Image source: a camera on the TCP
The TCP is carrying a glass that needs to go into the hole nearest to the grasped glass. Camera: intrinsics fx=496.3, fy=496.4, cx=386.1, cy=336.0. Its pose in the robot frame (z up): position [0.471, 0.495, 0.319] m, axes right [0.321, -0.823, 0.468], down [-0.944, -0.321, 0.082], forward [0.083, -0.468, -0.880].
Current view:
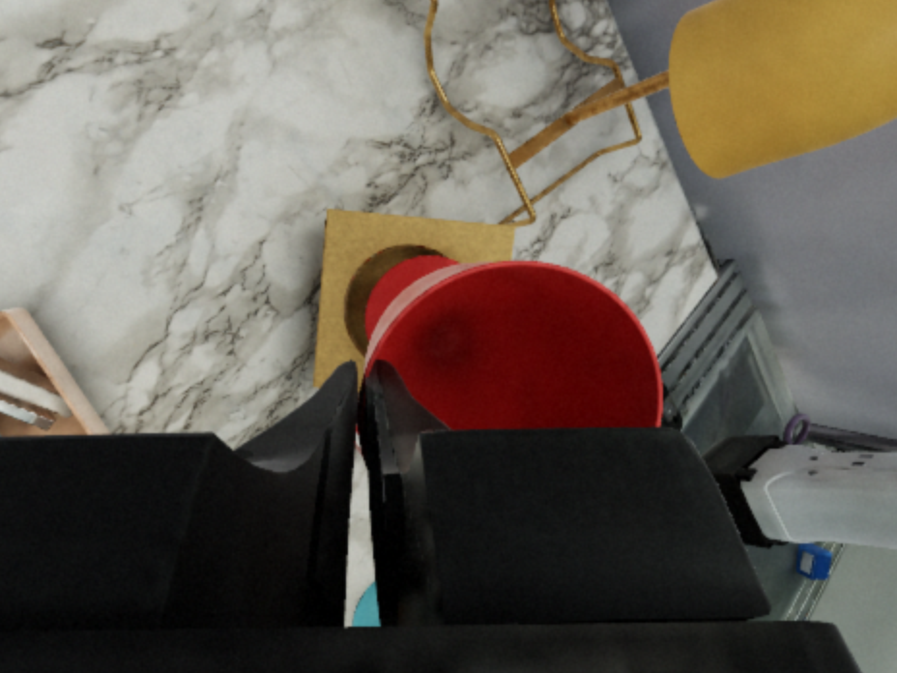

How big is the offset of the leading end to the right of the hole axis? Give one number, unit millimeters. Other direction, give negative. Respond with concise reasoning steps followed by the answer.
Leading end at [428, 319], hole at [408, 310]
Gap along the axis ≈ 10.9 mm
Pushed straight in, it lands at [427, 318]
Its miss has a component of 19.5 px right
Scale that way ≈ 1.61 px/mm
Offset = 19.5 / 1.61 = 12.1 mm
So: 12.1
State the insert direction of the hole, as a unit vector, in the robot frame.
[0.20, -0.46, -0.87]
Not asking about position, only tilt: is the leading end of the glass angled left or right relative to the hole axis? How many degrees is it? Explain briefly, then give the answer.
Leading end at [428, 319]
50 mm back along its center line: [442, 335]
If it were straight, that would be at [433, 327]
The difference has a component of 9.4 px right
At about 2.0 px/mm, that's 9.4 / 2.0 = 4.7 mm
Its rear end leans asin(4.7 / 50) = 5° that way, so its leading end points left
So: Left, 5 deg
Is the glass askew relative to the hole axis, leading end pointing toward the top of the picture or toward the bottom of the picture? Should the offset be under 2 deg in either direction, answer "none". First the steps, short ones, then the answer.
Leading end at [428, 319]
50 mm back along its center line: [442, 335]
If it were straight, that would be at [433, 327]
The difference has a component of 8.4 px toward the bottom of the picture
At about 1.99 px/mm, that's 8.4 / 1.99 = 4.2 mm
Its rear end leans asin(4.2 / 50) = 5° that way, so its leading end points toward the top of the picture
So: Up
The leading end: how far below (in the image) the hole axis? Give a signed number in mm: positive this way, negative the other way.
5.1
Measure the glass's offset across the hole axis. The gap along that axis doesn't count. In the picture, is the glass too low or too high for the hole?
It's too low in the picture.
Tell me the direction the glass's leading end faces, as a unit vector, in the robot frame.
[0.25, -0.35, -0.90]
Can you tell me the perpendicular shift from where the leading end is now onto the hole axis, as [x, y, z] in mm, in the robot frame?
[0.9, 11.7, -6.0]
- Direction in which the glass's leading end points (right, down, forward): [-0.06, -0.19, 0.98]
